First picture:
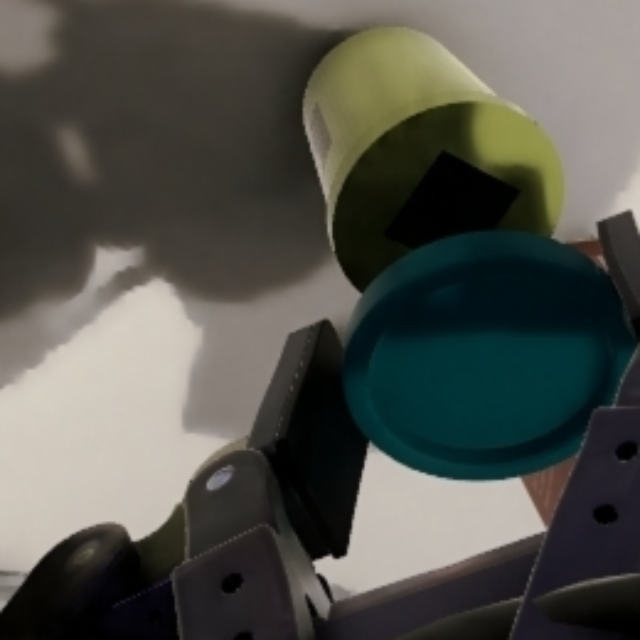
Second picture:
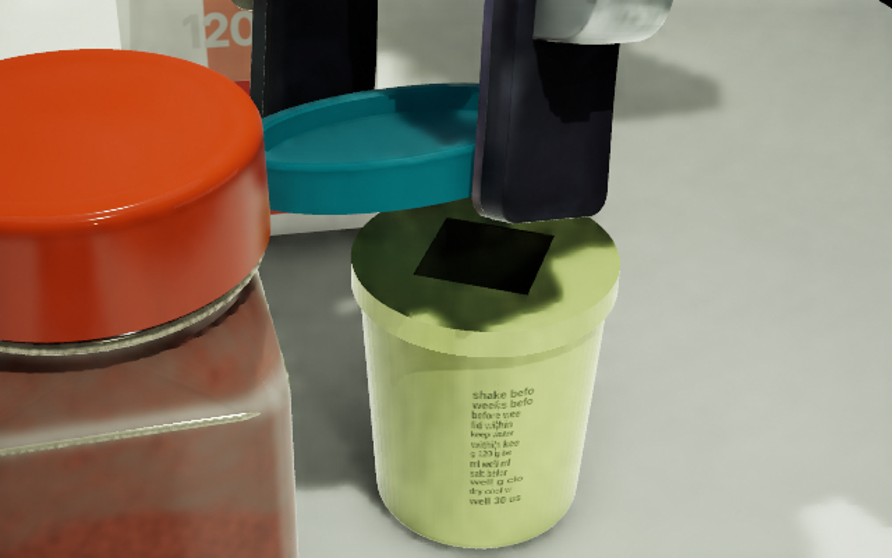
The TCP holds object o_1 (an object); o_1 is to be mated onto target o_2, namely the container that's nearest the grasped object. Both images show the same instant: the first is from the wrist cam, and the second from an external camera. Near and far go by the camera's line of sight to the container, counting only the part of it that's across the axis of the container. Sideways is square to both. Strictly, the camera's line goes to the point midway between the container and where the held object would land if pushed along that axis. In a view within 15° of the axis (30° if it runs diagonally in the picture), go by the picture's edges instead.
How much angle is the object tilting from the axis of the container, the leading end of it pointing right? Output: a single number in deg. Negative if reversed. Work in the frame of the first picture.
+15

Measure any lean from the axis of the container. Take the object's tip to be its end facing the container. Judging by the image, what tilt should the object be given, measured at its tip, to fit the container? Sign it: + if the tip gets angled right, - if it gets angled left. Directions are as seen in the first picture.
-15°

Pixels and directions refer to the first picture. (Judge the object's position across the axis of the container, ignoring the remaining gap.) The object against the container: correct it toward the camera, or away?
toward the camera

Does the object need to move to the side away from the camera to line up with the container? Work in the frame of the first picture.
No
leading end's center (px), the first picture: (488, 348)
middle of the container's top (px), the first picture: (453, 212)
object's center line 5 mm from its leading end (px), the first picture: (491, 368)
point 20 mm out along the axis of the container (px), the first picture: (490, 272)
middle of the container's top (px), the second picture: (485, 254)
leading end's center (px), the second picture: (395, 164)
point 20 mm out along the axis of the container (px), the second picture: (489, 150)
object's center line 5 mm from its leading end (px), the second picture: (391, 134)
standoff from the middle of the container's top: 19.9 mm
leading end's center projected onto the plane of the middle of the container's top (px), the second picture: (395, 270)
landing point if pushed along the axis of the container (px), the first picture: (452, 283)

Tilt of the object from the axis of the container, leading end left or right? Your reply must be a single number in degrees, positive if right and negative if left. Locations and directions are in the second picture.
+8

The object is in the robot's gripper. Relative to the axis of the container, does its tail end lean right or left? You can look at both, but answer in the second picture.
left

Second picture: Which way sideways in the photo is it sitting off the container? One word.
left

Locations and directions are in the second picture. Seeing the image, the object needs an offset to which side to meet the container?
The right
